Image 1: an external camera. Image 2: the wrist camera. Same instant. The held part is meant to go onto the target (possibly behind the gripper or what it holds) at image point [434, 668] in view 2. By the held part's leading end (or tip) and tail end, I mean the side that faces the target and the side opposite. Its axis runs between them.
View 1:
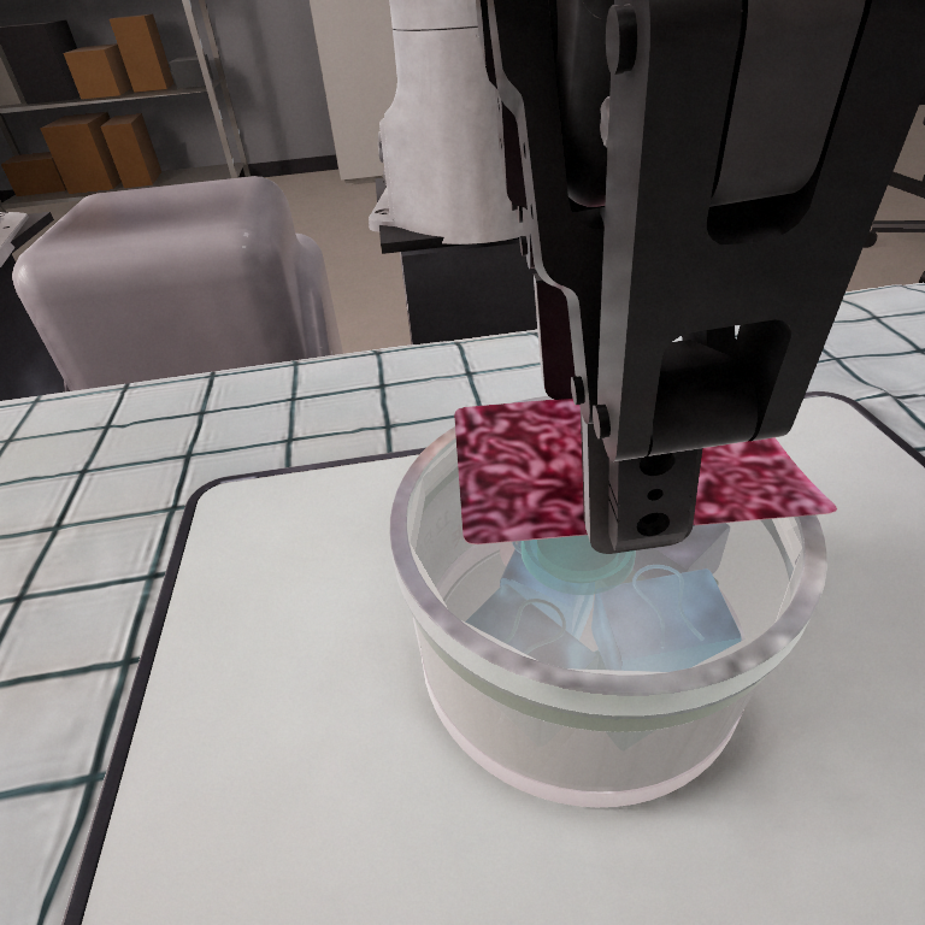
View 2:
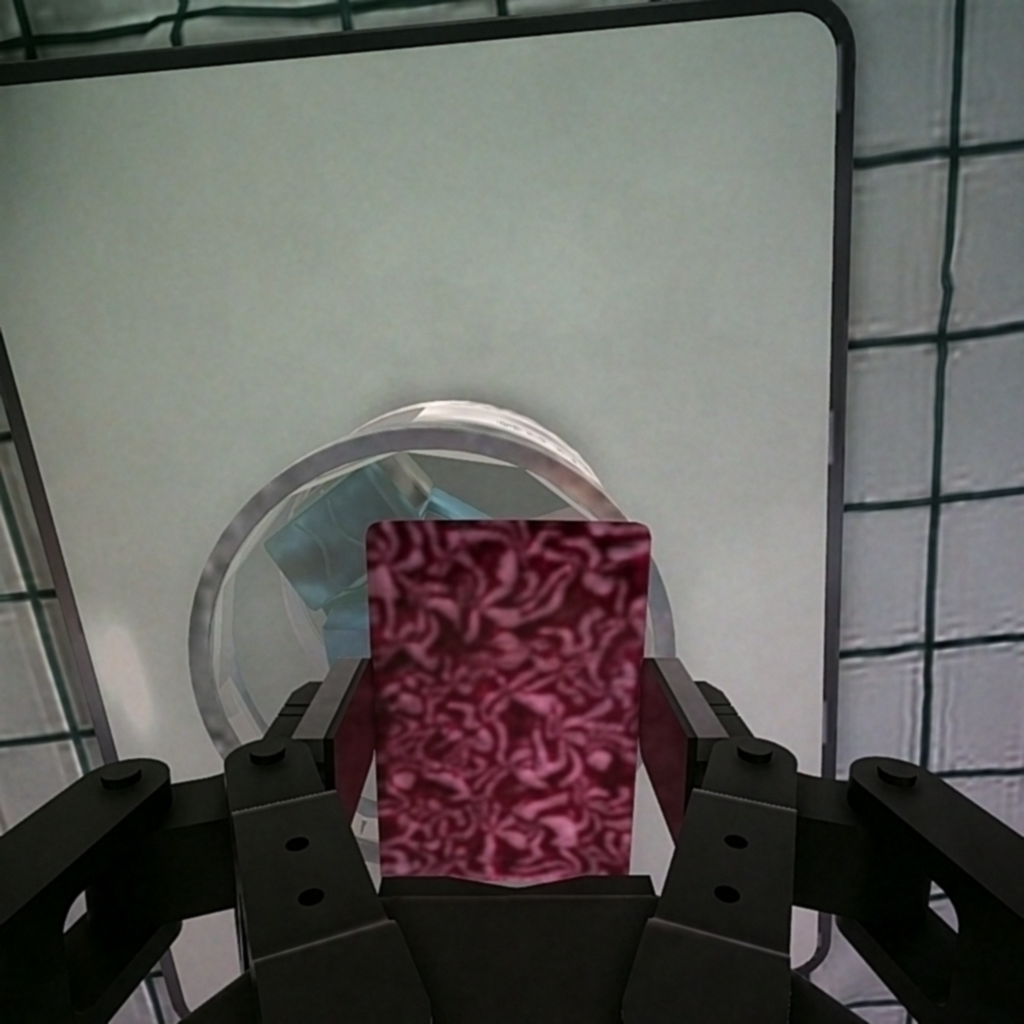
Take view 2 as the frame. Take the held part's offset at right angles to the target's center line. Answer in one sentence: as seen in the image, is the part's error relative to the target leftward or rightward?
Its error is rightward.

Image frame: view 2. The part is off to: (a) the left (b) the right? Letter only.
b

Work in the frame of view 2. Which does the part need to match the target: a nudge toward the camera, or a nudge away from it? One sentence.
It needs a nudge toward the camera.

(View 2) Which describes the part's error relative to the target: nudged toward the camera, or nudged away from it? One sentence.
It's nudged away from the camera.

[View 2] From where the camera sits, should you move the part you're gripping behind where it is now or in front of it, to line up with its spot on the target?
In front
